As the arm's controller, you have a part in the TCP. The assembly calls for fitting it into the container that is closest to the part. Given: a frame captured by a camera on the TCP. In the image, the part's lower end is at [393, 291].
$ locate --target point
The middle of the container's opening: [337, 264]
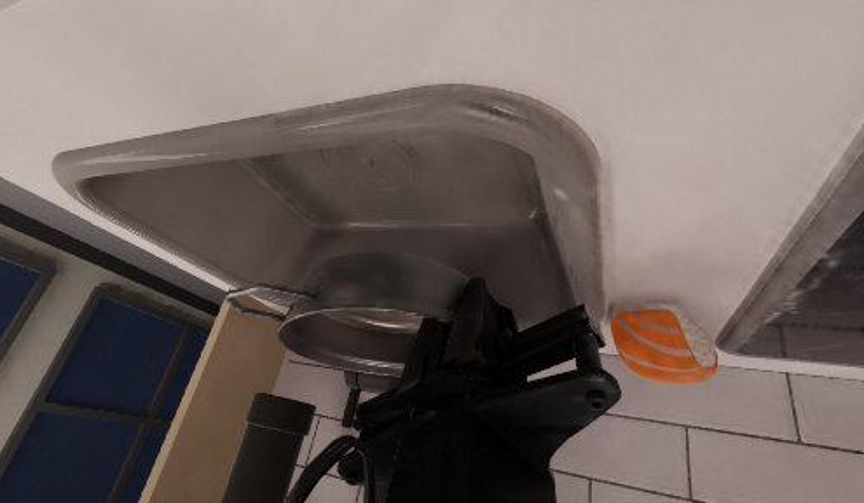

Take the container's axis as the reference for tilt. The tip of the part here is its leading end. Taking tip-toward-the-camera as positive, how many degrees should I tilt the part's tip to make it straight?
7 degrees
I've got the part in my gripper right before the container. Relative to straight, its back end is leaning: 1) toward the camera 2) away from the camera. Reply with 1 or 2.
1
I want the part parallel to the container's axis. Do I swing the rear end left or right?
Left
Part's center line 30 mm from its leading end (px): [386, 349]
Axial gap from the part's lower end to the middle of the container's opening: 6.6 mm
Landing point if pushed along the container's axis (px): [396, 279]
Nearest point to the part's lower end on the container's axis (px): [333, 276]
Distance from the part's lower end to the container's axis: 30.5 mm
